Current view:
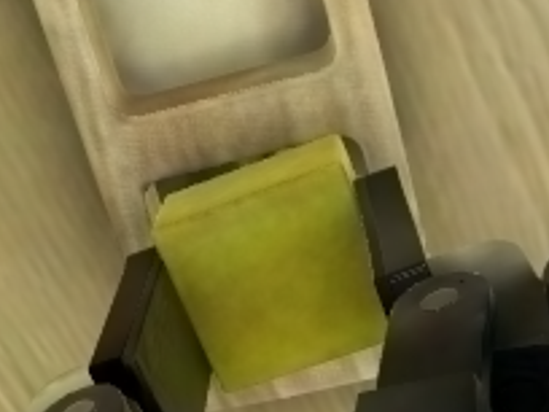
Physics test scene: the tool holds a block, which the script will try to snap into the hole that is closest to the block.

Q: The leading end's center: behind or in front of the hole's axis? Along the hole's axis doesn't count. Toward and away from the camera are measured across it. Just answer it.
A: In front
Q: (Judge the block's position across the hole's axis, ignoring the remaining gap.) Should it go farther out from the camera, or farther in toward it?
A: Farther out from the camera, 7 mm.
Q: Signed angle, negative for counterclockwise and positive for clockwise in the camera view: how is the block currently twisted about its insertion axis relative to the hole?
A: -7°
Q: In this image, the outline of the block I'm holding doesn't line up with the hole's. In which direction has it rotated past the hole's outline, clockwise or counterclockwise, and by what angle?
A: Counterclockwise, 7°.
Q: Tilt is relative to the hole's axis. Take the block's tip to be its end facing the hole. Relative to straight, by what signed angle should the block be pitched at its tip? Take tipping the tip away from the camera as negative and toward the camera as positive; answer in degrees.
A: +5°
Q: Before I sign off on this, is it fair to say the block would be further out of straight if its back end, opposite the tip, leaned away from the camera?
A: No
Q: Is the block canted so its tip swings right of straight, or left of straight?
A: Right
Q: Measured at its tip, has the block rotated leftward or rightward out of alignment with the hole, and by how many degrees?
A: Rightward, 3°
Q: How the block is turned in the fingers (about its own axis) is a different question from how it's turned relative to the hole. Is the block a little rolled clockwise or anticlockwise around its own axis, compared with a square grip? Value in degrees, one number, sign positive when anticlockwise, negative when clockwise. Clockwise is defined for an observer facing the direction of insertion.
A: 1
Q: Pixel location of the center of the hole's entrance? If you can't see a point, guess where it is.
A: [275, 254]
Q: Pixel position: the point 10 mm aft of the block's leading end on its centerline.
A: [281, 267]
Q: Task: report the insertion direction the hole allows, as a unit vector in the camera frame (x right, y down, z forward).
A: [0.06, -0.35, 0.94]
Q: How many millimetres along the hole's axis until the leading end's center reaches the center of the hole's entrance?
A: 10 mm
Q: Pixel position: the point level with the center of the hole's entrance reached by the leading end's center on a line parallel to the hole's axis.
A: [282, 219]
